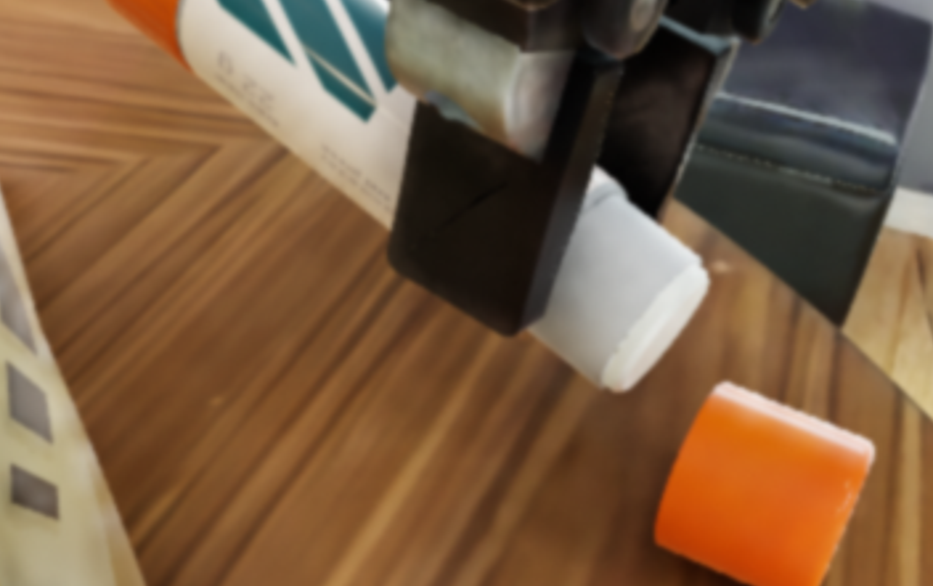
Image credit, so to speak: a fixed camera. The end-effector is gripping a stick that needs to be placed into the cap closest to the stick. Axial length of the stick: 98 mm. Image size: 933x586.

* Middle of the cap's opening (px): [691, 463]
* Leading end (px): [667, 337]
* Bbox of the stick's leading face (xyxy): [619, 277, 713, 396]
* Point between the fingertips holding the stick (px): [535, 266]
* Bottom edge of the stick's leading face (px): [620, 396]
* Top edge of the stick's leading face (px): [714, 278]
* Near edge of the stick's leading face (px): [658, 332]
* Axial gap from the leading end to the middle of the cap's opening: 9.8 mm
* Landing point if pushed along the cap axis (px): [726, 361]
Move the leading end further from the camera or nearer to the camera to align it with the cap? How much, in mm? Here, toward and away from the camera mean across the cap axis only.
Unclear from this view: probably between 2.0 mm nearer and 8.0 mm further. A closer look or another angle would help.
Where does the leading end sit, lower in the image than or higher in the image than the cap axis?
Higher
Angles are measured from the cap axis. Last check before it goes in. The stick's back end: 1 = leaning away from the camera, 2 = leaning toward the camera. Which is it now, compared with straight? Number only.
2
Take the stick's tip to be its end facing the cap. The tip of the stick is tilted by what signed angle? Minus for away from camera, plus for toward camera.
-7.9°
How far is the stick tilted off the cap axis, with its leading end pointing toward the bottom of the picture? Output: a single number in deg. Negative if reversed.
16.3
